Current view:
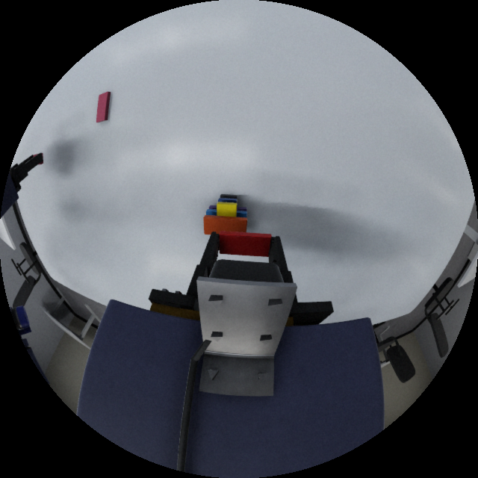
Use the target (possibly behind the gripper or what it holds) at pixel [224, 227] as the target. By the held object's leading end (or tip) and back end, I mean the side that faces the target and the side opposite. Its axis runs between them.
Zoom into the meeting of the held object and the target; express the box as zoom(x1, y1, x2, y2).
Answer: zoom(190, 170, 350, 330)
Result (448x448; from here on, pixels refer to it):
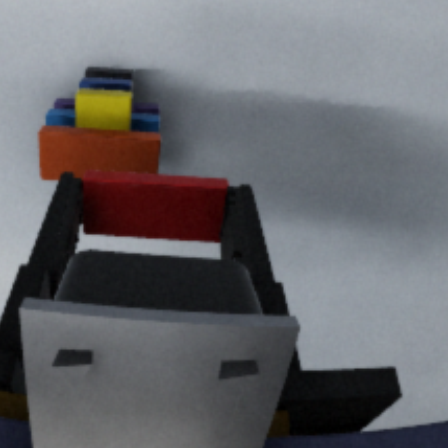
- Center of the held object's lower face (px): (154, 201)
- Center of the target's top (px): (97, 161)
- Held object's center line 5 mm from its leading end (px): (154, 209)
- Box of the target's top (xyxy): [36, 131, 161, 190]
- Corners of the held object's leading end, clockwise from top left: (84, 168), (228, 177), (219, 231), (86, 222)
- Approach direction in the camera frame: [0.05, -0.53, 0.85]
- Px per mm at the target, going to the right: 2.8
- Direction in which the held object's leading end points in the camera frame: [0.06, -0.51, 0.86]
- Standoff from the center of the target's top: 23.8 mm
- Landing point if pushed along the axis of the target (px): (156, 163)
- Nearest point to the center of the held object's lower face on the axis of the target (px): (88, 197)
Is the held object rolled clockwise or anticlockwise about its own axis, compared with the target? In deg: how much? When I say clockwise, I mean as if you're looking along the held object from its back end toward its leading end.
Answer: Anticlockwise, 1°
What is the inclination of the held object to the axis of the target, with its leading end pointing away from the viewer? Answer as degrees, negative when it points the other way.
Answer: 1
